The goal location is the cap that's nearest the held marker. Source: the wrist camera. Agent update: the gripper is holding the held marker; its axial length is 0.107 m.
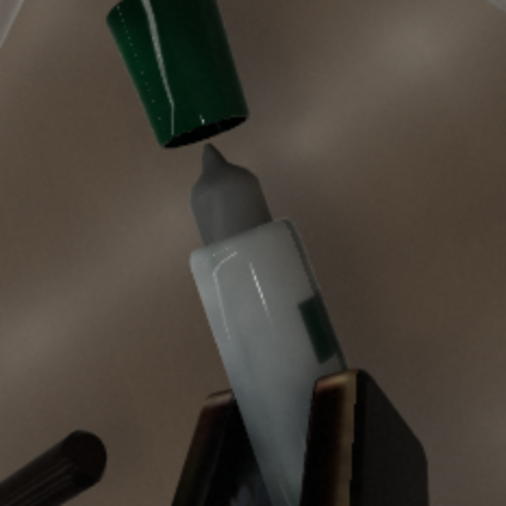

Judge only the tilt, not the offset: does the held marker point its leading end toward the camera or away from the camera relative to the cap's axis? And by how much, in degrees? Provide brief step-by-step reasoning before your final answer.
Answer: If it were straight, the held marker would be seen about 82° from end-on
It's seen about 82° from end-on
Its tail end leans 82 - 82 = 0°
Answer: 0°
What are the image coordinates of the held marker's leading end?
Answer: [207, 143]
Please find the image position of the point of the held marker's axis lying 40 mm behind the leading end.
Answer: [295, 391]
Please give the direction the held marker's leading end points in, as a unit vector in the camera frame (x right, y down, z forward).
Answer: [-0.34, -0.93, 0.14]
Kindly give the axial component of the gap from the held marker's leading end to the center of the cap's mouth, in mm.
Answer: 1.4 mm
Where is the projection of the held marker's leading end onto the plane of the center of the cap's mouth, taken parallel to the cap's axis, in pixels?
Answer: [204, 135]
